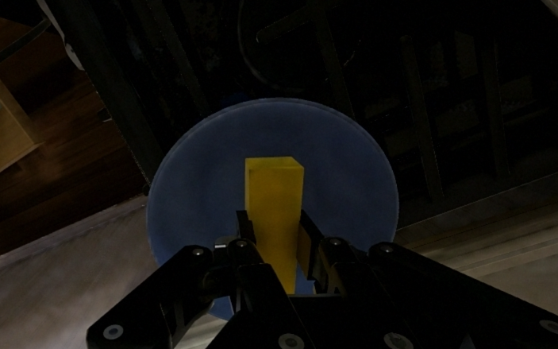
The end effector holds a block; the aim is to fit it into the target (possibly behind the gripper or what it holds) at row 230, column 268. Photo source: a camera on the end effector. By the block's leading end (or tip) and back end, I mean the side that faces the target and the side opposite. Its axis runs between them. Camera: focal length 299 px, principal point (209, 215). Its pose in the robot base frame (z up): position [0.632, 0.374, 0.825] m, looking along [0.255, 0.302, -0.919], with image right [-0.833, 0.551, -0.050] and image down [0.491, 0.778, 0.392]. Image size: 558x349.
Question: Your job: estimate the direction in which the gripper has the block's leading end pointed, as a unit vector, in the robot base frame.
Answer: [0.02, 0.01, -1.00]
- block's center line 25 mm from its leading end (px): (272, 242)
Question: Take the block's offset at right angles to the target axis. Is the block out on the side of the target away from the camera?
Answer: No
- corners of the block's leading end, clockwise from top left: (245, 157), (291, 156), (284, 279), (244, 280)
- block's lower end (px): (266, 223)
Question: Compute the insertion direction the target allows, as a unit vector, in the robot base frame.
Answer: [0.00, 0.00, -1.00]
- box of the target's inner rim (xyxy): [149, 102, 394, 323]
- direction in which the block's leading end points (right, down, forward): [0.04, -0.37, 0.93]
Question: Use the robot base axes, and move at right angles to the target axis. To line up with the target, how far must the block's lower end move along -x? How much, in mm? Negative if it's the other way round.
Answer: -3.8
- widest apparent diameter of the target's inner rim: 248 px
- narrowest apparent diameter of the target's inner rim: 220 px
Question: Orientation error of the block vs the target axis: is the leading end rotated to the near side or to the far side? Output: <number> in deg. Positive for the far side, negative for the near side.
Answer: 1
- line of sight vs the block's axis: 25 deg
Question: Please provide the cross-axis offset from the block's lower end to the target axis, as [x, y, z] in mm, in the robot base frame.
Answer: [3.8, 14.5, 0.0]
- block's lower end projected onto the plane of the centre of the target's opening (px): (262, 211)
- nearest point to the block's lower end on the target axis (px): (272, 244)
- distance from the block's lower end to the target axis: 15.0 mm
